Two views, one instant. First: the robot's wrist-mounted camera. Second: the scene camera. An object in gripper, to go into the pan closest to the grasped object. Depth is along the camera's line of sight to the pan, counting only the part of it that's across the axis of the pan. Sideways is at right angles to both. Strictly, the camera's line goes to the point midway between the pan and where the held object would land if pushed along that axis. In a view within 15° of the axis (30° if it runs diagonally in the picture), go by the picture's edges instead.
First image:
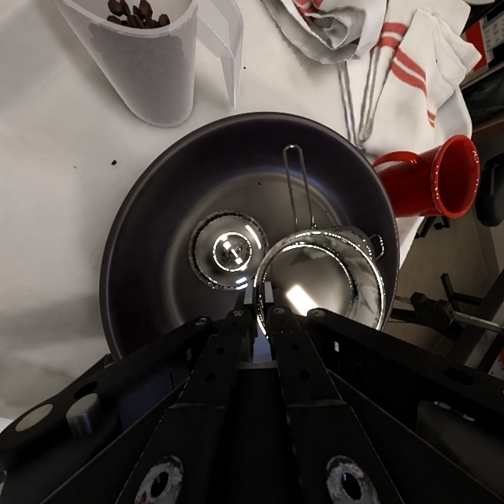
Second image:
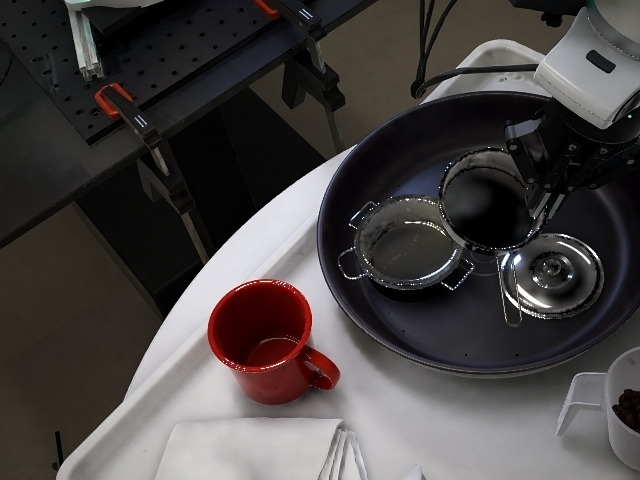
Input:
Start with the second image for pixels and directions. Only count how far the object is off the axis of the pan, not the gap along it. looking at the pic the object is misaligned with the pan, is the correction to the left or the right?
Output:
to the left

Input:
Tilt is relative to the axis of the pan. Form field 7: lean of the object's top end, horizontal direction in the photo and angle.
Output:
Right, 15°

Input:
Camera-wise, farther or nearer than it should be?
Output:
Nearer

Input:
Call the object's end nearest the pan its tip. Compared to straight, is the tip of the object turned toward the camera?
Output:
No
